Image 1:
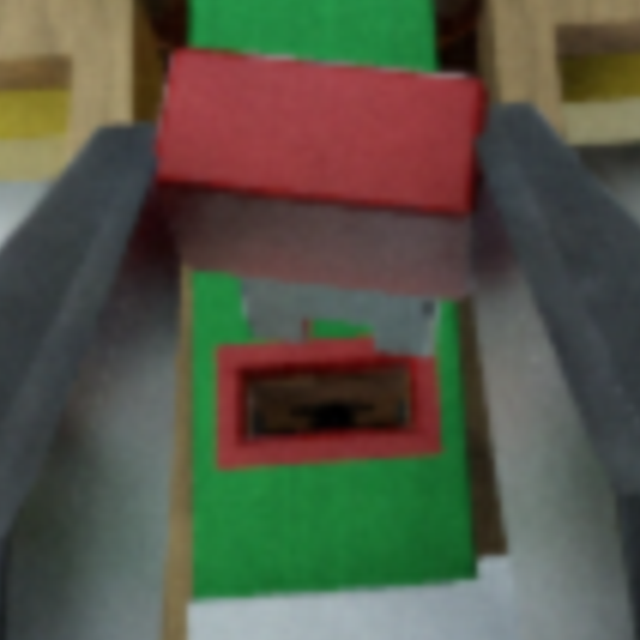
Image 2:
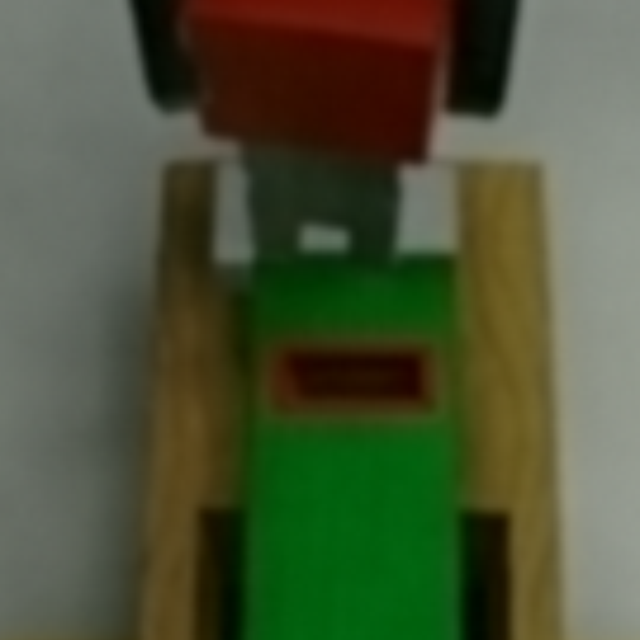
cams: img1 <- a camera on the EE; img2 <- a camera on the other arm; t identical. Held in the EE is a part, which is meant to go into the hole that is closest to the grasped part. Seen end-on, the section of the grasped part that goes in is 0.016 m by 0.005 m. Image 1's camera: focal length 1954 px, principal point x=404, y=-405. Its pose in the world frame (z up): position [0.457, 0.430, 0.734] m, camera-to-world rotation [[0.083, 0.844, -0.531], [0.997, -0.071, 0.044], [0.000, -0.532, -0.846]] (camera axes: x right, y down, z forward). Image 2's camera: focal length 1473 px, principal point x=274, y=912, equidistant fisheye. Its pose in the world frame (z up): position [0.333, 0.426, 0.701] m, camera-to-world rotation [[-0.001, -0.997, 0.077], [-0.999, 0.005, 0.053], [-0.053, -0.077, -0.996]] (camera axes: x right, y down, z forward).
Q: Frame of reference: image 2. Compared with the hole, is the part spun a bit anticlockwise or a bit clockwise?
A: clockwise
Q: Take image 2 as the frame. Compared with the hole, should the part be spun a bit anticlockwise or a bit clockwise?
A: anticlockwise
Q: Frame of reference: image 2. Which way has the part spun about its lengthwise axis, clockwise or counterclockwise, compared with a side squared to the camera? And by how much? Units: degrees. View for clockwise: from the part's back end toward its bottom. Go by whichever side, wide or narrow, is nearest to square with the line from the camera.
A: Clockwise, 12°
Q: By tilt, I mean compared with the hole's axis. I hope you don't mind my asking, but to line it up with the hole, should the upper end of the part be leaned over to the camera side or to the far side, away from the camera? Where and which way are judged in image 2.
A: Far side
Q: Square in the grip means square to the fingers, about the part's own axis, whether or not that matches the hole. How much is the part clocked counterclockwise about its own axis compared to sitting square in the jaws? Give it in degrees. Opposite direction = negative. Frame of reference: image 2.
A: -10
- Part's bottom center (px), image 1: x=347, y=330
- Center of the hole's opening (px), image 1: x=327, y=399
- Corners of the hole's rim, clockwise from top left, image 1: x=241, y=371, x=410, y=359, x=414, y=427, x=242, y=439
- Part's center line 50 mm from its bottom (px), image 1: x=321, y=138
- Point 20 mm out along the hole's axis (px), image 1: x=320, y=360
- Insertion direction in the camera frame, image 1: [0.00, 0.53, 0.85]
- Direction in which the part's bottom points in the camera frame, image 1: [0.01, 0.57, 0.82]
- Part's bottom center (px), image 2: x=327, y=259
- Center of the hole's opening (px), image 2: x=353, y=377
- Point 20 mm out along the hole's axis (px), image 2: x=352, y=309
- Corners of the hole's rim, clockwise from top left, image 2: x=287, y=356, x=418, y=356, x=418, y=399, x=287, y=399
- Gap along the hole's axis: 32.3 mm
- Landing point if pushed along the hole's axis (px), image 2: x=331, y=377
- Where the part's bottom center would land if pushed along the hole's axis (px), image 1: x=354, y=397
